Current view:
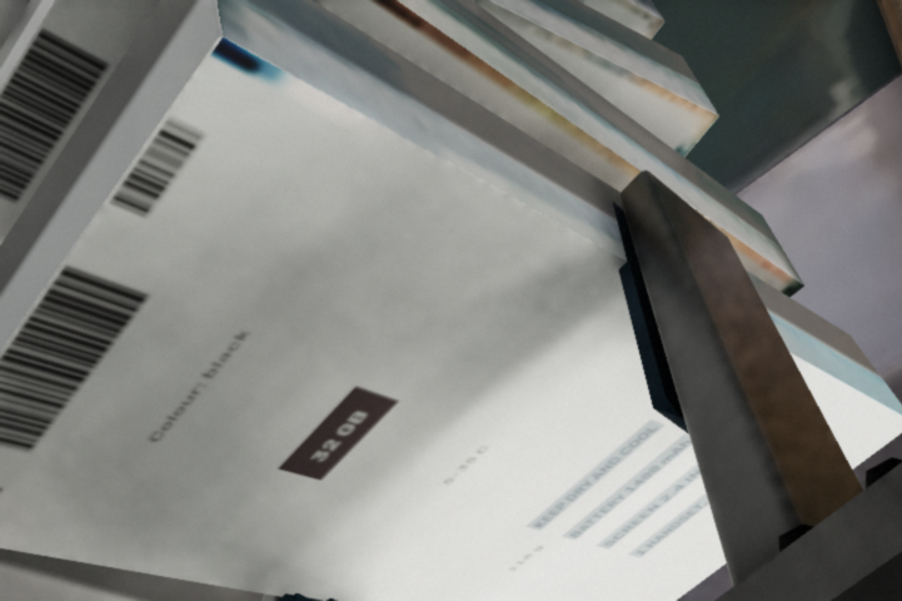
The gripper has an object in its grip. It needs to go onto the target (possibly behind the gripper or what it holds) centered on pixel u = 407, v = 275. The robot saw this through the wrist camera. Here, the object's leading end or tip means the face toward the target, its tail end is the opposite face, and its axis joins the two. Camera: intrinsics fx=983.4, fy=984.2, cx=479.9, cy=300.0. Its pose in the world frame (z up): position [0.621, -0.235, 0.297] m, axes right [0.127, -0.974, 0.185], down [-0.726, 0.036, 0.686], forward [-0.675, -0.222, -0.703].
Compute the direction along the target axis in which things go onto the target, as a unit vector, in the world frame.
[0.00, 0.00, -1.00]
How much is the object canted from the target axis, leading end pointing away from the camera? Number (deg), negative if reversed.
-1
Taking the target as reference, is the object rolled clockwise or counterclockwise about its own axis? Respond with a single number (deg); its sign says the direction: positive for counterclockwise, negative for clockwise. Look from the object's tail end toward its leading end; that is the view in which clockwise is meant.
0
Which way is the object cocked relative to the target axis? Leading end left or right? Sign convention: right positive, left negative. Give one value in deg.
-5
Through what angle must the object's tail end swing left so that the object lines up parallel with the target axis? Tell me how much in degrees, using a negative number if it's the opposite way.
5
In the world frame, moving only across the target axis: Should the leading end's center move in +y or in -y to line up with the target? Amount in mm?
+y, 5.9 mm
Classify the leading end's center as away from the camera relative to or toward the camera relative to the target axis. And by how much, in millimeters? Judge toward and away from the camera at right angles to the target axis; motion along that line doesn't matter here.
away, 4.2 mm
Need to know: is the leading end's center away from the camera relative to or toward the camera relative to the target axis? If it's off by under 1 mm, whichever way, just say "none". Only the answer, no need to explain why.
away
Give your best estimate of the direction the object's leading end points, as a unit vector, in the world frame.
[0.00, 0.08, -1.00]
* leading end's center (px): (453, 360)
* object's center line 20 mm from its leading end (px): (482, 446)
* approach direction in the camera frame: [-0.19, -0.69, 0.70]
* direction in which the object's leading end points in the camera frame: [-0.27, -0.68, 0.68]
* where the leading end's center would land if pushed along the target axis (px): (436, 284)
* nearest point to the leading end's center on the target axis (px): (422, 351)
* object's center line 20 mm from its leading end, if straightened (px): (473, 447)
